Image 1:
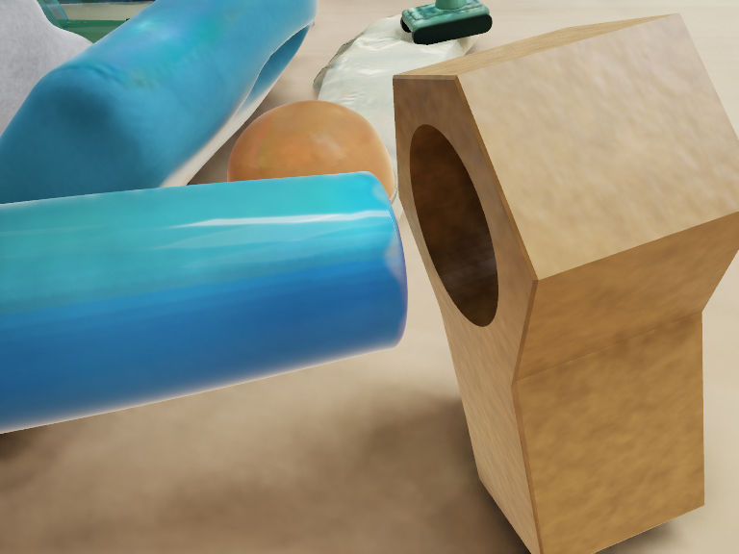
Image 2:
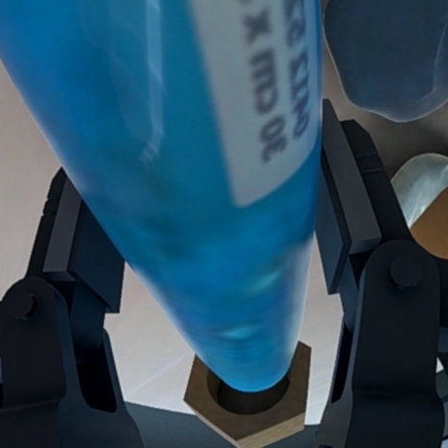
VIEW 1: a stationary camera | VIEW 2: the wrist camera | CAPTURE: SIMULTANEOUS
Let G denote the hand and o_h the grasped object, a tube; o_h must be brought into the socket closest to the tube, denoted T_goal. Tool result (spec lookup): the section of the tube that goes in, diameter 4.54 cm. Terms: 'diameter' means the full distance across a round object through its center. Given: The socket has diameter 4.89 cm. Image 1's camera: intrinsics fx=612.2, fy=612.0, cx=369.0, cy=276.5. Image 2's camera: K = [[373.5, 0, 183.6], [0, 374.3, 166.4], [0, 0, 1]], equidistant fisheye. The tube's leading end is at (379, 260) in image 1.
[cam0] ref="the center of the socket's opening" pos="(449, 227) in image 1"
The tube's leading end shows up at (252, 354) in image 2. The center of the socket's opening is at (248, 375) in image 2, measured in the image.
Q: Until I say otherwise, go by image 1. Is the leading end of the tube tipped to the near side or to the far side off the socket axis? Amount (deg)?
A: 5° to the far side

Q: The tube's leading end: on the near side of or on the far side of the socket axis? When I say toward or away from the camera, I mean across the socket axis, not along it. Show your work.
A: Image 1: leading end at (379, 260), socket at (449, 227)
Image 2: leading end at (252, 354), socket at (248, 375)
Let g be the gap along the axis, d the offset away from image 1's camera, and s the offset downward in image 1
s ≈ 2.3 mm
In image 1 it looks 18.1 mm out along the axis: 0.95 g + 0.3 d = 18.1
In image 2 it looks 5.7 mm across the axis (right is positive): 0.91 d - 0.42 s = 5.7
Solving: g = 16.7 mm, d = 7.3 mm
=> far side

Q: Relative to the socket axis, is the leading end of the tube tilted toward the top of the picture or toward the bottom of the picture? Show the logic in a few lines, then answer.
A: Leading end at (379, 260)
50 mm back along its center line: (165, 293)
If it were straight, that would be at (176, 326)
The difference has a component of 34.2 px toward the top of the picture
At about 4.43 px/mm, that's 34.2 / 4.43 = 7.7 mm
Its tail end leans asin(7.7 / 50) = 9° that way, so its leading end points toward the bottom of the picture
=> down

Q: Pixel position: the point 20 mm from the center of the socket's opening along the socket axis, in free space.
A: (369, 253)

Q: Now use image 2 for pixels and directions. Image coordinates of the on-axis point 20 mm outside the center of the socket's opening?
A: (244, 363)

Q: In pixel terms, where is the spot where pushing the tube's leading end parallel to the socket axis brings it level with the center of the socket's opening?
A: (255, 365)

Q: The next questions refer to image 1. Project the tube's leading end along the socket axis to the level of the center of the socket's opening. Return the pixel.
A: (443, 239)

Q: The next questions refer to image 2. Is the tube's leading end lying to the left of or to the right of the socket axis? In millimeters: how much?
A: 5.5 mm right

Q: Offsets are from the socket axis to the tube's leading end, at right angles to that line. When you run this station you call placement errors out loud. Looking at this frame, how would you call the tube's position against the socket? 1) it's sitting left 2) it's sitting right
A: 2
